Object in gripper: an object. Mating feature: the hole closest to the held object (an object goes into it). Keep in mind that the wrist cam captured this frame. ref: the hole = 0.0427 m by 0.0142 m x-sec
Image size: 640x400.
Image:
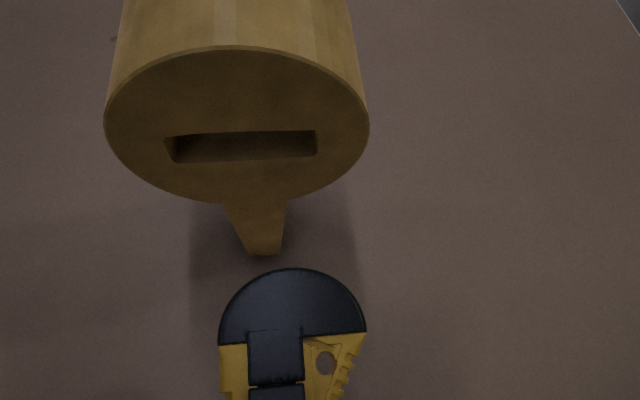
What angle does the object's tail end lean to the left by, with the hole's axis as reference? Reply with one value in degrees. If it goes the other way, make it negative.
-0.7

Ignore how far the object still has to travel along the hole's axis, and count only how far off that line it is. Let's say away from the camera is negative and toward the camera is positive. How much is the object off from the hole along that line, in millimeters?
-15.2 mm

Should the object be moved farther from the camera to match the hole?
No

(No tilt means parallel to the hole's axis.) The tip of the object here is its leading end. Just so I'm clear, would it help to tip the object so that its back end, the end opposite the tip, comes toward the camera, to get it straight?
Yes

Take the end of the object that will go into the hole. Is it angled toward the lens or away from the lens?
Toward the lens

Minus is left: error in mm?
11.4 mm

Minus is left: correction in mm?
-11.4 mm

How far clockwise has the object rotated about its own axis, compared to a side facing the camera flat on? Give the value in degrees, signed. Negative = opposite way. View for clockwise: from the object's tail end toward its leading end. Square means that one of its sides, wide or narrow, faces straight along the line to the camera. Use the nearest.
1.4
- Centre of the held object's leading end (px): [288, 270]
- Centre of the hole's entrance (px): [243, 146]
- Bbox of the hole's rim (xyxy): [160, 127, 318, 164]
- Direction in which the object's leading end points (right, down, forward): [-0.09, -0.92, 0.37]
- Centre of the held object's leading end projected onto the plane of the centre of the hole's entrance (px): [282, 173]
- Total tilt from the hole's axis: 6.2°
